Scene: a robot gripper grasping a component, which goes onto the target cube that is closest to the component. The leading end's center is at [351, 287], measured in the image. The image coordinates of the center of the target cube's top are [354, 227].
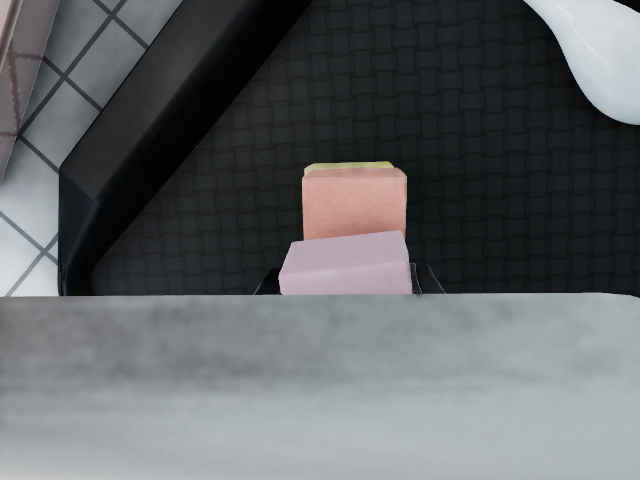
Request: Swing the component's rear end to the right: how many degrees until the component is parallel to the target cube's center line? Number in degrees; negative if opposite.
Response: -1.0

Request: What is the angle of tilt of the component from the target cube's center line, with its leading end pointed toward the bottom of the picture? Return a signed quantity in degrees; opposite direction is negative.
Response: -3.8

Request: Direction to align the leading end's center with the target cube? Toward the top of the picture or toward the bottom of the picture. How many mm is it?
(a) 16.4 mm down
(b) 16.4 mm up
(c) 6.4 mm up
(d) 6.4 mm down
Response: b

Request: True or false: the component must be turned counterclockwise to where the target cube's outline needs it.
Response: False

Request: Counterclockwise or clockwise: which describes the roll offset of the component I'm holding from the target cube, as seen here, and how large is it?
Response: Counterclockwise, 5.2°.
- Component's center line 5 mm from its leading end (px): [351, 292]
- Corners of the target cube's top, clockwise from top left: [300, 176], [406, 174], [407, 278], [304, 279]
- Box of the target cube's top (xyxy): [300, 174, 407, 279]
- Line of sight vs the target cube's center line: 9.6 degrees
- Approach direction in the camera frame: [0.07, -0.19, 0.98]
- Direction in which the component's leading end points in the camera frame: [0.06, -0.25, 0.97]
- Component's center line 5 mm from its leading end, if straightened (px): [351, 291]
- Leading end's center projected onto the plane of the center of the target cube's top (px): [352, 275]
